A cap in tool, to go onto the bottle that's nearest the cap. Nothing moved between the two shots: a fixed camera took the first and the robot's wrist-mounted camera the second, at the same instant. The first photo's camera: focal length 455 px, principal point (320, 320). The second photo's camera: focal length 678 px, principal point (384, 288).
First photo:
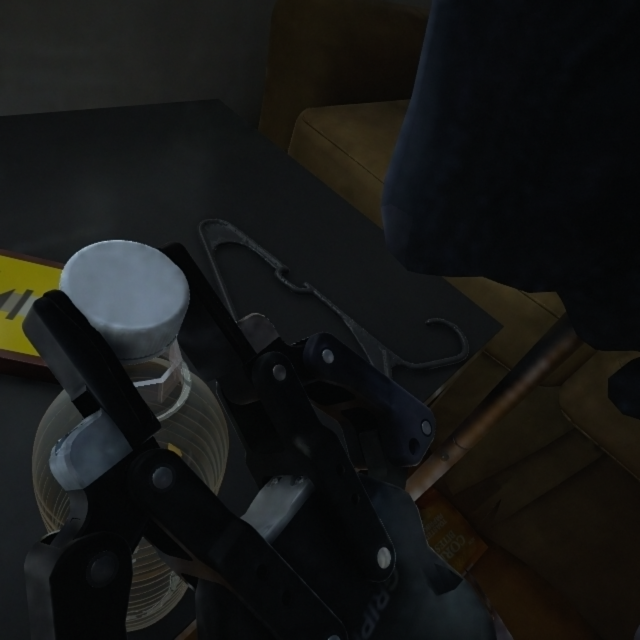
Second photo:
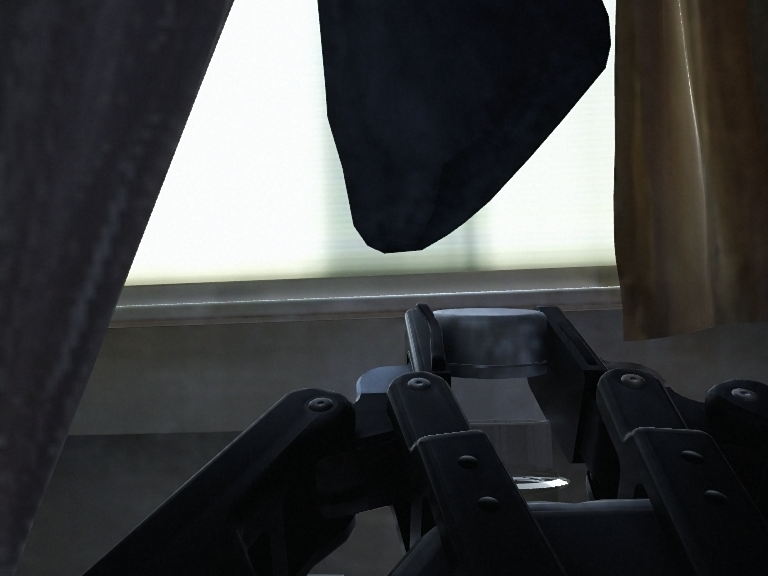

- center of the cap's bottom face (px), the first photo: (122, 316)
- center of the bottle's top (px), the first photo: (139, 352)
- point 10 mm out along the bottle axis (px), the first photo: (139, 329)
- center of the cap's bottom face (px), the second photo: (486, 369)
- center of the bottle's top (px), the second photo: (499, 421)
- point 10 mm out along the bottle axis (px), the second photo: (497, 378)
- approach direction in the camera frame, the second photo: [0.02, 0.99, -0.15]
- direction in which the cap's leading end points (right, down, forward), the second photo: [0.01, 1.00, 0.03]
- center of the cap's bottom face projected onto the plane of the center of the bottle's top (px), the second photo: (489, 420)
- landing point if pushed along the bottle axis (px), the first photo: (123, 346)

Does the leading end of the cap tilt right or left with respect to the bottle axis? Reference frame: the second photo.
left

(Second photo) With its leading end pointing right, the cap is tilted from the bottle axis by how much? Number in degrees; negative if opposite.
-2

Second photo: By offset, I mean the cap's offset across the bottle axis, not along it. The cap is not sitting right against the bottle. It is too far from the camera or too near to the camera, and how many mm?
Too far from the camera, by 4.1 mm.

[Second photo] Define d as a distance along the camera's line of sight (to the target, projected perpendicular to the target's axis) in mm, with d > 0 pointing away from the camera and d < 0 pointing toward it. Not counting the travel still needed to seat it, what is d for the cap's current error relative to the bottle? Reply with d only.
4.1

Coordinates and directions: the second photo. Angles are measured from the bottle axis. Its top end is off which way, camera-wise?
Toward the camera.

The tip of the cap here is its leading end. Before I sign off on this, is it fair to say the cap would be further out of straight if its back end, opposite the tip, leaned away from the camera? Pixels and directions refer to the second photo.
No

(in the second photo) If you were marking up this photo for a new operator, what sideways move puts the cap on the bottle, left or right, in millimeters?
Right, 2.4 mm

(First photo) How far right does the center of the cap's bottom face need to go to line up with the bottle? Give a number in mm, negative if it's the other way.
4.0

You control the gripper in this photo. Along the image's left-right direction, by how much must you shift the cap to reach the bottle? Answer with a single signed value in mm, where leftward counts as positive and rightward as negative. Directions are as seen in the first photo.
-4.0 mm

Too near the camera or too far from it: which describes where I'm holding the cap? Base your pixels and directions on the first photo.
Too far from it.

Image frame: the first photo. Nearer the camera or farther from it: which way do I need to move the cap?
Nearer the camera.
